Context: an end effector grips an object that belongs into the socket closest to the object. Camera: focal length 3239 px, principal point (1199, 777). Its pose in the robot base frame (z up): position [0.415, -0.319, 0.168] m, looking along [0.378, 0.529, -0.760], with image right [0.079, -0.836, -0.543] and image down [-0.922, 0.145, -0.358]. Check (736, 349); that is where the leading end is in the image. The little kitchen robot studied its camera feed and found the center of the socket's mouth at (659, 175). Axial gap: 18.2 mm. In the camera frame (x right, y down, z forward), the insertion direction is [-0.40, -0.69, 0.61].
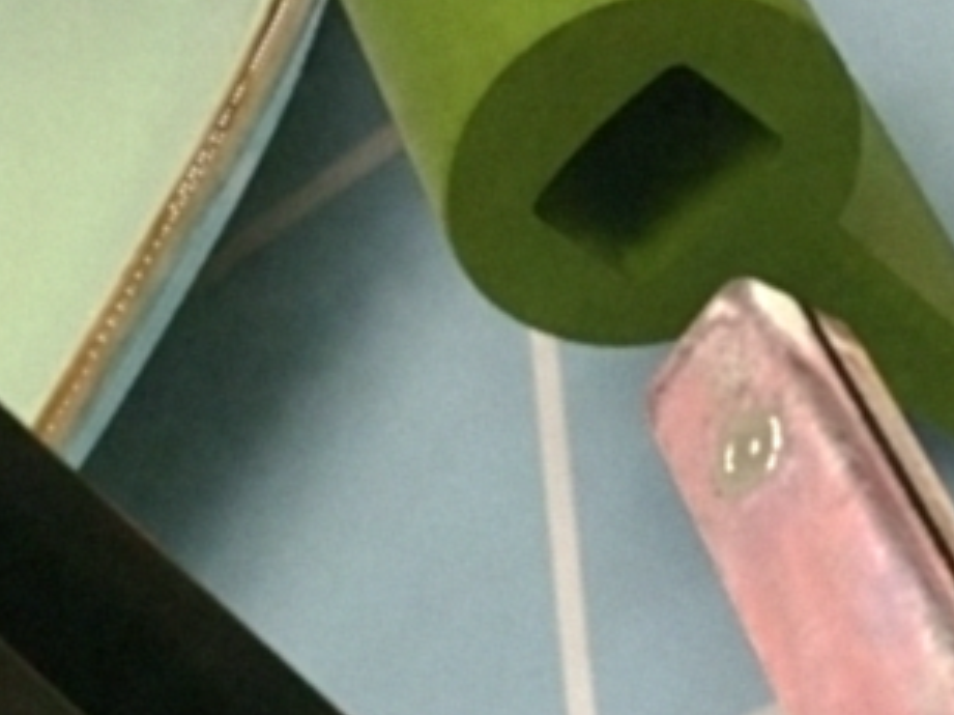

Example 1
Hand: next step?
Roll the object 9° clockwise, as seen from its tail end. Then guide it straight in.
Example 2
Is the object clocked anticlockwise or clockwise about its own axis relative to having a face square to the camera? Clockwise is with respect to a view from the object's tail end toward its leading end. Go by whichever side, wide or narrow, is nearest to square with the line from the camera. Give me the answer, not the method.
Anticlockwise
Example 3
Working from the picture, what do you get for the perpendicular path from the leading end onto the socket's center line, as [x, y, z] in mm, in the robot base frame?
[0.3, -0.4, -0.5]
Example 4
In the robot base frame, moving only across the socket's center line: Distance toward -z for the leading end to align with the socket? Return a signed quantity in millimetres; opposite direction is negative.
+0.5
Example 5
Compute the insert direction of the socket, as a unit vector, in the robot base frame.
[0.83, 0.55, 0.00]
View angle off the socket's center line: 39°
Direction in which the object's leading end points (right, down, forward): [-0.40, -0.68, 0.61]
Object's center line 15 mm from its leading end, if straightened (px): (817, 507)
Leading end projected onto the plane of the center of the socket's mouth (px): (648, 177)
